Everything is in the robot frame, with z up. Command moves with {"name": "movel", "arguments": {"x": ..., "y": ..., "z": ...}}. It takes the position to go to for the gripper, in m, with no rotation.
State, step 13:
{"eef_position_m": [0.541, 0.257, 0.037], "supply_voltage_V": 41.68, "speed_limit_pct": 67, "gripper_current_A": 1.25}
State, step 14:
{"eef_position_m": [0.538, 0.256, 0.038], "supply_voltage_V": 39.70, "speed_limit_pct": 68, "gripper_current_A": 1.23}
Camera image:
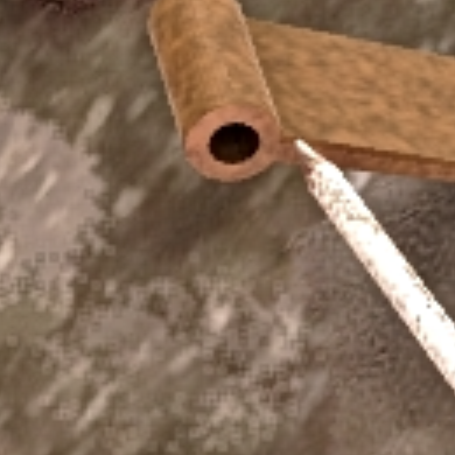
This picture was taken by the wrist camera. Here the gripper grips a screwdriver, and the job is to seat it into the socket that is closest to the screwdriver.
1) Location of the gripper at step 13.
[0.541, 0.257, 0.037]
